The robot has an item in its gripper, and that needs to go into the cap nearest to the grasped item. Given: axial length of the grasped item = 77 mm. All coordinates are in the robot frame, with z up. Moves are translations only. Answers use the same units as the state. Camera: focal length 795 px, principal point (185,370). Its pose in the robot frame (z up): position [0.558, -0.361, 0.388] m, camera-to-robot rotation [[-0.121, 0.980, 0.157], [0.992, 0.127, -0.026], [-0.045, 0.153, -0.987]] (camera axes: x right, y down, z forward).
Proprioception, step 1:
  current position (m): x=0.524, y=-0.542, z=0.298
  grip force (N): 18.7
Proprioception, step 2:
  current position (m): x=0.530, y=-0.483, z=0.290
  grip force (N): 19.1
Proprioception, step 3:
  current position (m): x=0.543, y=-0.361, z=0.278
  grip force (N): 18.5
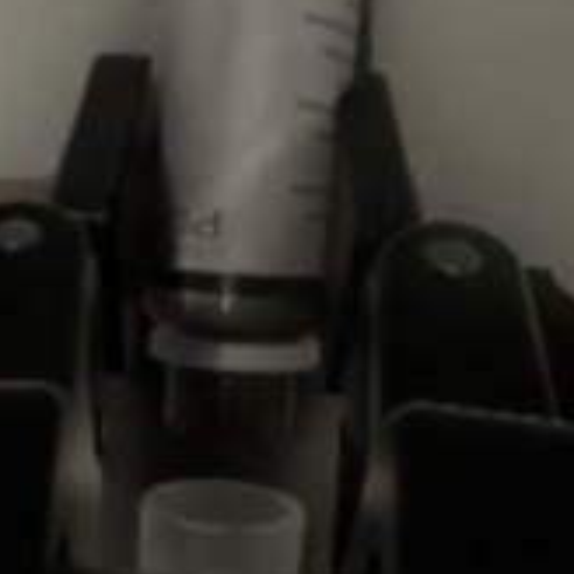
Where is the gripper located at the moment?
x=0.543, y=-0.361, z=0.278

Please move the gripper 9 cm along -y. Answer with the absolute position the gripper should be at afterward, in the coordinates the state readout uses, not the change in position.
x=0.543, y=-0.451, z=0.278

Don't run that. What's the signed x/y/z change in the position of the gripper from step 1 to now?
x=0.019, y=0.181, z=-0.020
